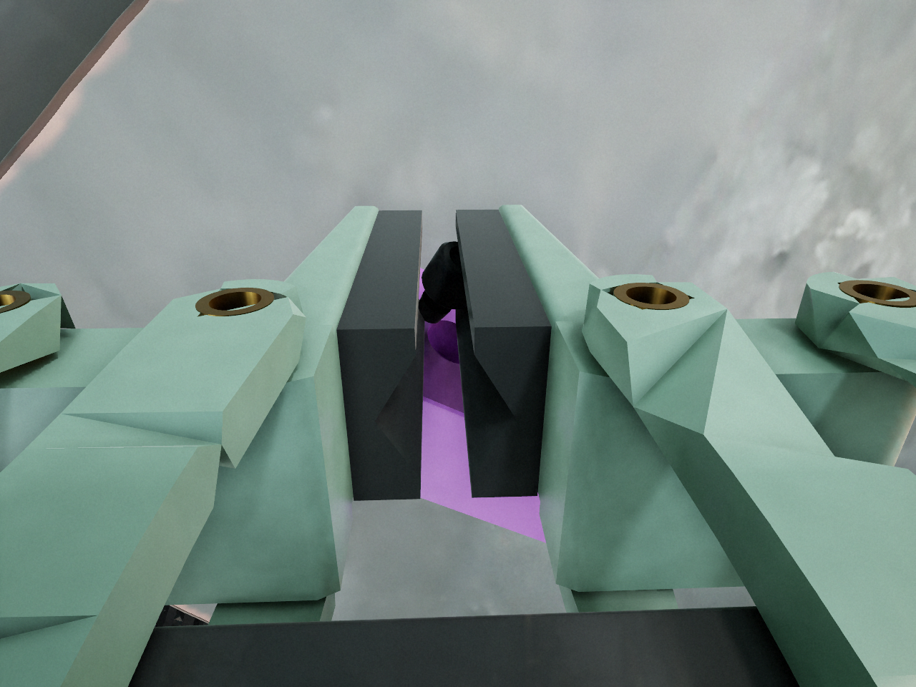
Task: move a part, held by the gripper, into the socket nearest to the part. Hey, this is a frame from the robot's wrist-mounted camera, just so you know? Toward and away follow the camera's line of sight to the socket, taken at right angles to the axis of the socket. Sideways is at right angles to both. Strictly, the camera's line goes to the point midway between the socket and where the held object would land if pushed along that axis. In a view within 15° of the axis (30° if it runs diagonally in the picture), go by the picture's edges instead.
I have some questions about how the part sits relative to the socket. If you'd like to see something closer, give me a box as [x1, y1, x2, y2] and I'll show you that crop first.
[310, 240, 500, 430]
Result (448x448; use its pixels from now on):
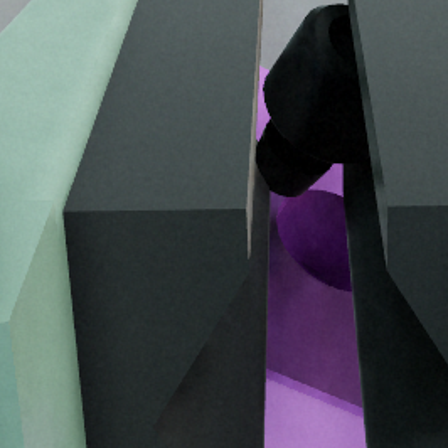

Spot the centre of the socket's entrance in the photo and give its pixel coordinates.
(336, 239)

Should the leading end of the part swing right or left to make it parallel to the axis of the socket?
right

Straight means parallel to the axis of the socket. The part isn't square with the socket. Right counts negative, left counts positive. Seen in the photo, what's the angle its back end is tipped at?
-2.0°

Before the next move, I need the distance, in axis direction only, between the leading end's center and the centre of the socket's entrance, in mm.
3.4 mm

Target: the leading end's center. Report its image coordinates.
(277, 175)

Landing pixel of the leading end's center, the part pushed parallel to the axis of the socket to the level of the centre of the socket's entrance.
(259, 202)

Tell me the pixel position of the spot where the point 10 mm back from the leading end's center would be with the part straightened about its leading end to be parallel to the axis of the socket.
(336, 85)

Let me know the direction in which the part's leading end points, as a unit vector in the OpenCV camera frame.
[-0.49, 0.60, 0.63]

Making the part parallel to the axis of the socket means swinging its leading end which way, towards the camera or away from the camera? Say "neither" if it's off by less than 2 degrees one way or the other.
neither
